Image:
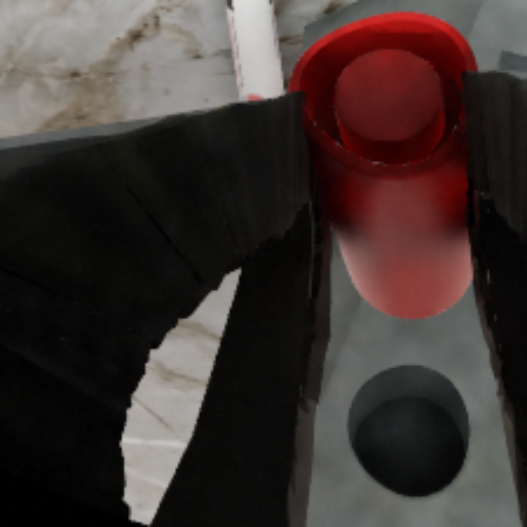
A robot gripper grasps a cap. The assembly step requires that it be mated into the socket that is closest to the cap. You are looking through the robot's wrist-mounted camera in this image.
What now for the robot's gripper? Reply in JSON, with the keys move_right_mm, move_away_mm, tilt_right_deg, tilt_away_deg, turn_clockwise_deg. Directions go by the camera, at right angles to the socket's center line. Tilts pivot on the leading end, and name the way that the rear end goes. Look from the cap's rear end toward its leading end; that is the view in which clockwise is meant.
{"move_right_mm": -0.2, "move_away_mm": 0.4, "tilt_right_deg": 3, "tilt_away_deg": 5, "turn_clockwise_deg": 0}
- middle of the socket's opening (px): (409,426)
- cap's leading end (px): (410,253)
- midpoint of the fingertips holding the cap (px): (395,145)
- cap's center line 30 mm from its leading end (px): (392,129)
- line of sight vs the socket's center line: 17°
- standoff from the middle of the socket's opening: 0.0643 m
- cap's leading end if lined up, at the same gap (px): (409,250)
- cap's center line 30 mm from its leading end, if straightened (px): (411,106)
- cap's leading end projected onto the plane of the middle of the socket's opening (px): (410,429)
